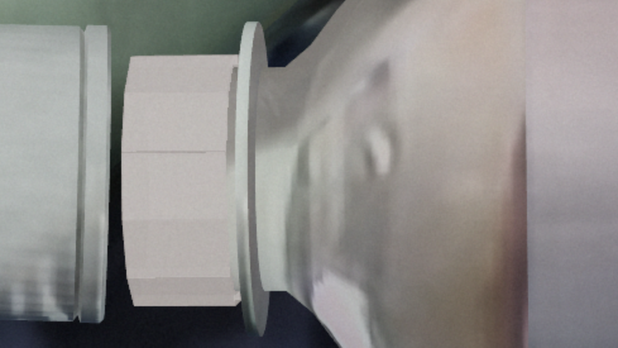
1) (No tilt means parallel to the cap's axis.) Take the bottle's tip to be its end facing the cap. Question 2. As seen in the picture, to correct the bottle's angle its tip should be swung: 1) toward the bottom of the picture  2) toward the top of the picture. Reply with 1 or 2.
2
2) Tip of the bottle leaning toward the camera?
No
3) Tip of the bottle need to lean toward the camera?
Yes
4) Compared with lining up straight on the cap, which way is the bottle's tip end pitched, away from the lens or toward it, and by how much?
Away from the lens, 8°
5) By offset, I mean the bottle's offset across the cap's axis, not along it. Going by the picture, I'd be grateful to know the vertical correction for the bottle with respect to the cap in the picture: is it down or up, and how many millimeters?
Up, 0.8 mm
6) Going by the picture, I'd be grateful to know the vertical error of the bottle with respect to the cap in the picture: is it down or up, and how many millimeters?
Down, 0.8 mm
